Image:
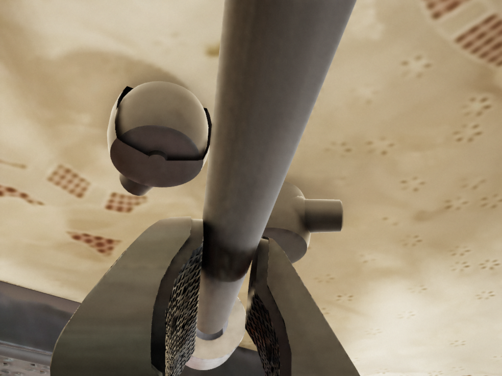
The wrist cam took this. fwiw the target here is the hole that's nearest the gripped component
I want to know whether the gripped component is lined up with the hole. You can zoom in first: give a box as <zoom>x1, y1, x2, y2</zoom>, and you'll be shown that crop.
<zoom>160, 270, 260, 370</zoom>
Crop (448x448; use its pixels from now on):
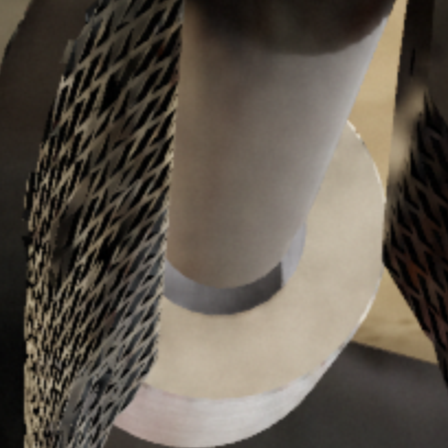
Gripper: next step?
Move the gripped component 2.5 mm up in the image. Then push it straight in.
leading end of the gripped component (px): (224, 215)
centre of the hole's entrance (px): (219, 226)
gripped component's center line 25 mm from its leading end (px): (239, 155)
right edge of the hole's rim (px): (306, 228)
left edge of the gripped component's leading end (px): (151, 214)
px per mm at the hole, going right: 10.5
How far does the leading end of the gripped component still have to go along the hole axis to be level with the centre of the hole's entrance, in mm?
Hard to tell when looking along the axis: probably 15 to 41 mm. A side view would help.
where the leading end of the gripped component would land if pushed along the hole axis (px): (211, 253)
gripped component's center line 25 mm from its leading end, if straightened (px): (243, 158)
